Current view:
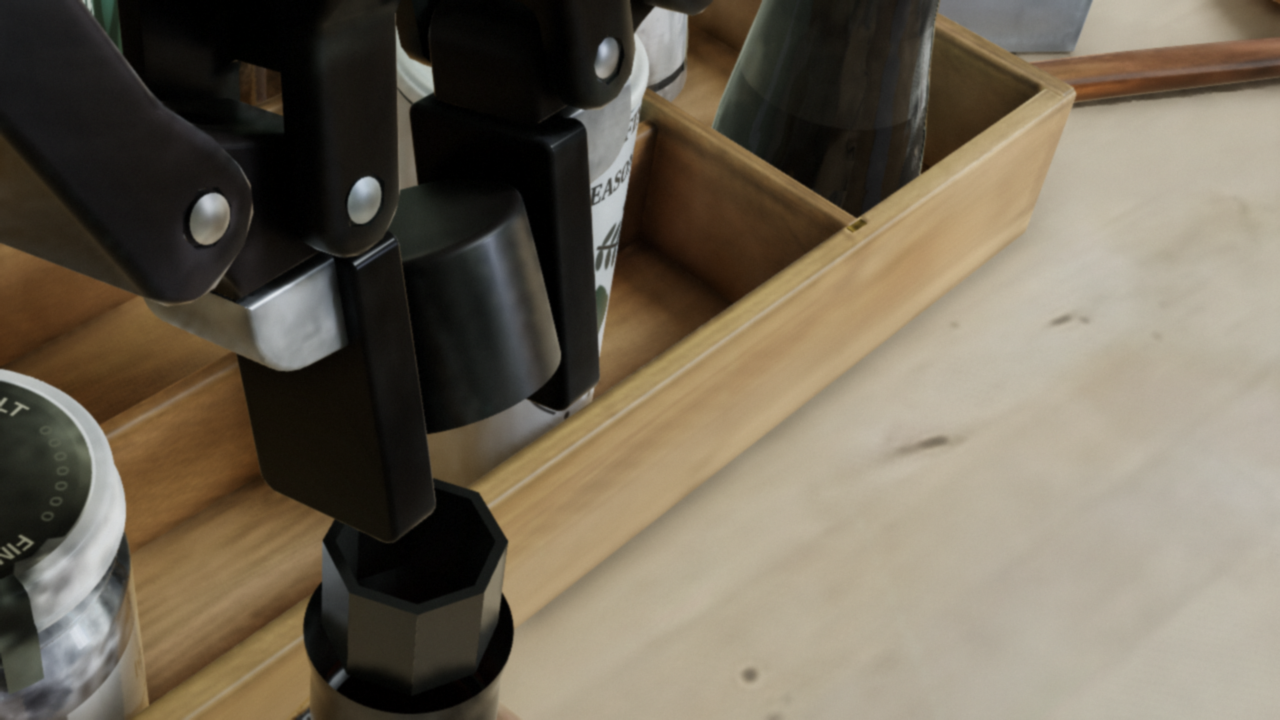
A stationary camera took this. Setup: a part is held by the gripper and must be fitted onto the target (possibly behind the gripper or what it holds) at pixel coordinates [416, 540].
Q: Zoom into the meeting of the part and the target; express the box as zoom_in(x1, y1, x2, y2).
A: zoom_in(180, 20, 880, 720)
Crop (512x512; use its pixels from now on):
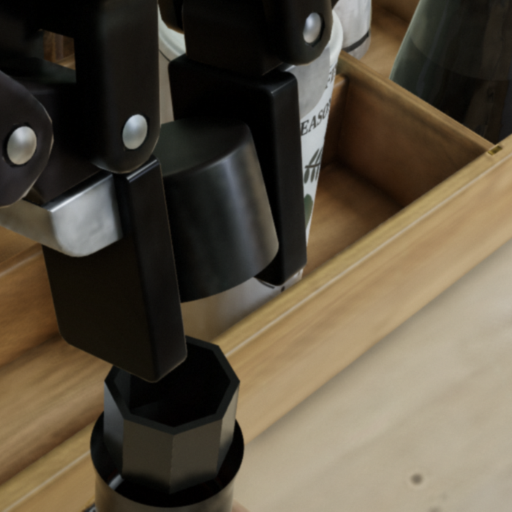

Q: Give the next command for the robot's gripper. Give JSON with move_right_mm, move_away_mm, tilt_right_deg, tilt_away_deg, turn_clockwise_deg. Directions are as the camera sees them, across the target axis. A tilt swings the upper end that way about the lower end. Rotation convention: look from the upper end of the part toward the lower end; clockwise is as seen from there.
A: {"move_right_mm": -2.9, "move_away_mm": -12.4, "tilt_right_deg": 20, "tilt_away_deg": -20, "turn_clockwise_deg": 0}
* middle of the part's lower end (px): (200, 263)
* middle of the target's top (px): (173, 381)
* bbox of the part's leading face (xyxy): [121, 226, 278, 304]
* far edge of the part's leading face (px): (211, 229)
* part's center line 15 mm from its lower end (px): (173, 179)
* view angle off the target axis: 39.9 degrees
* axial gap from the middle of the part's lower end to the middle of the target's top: 14.7 mm
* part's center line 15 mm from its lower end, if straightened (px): (206, 193)
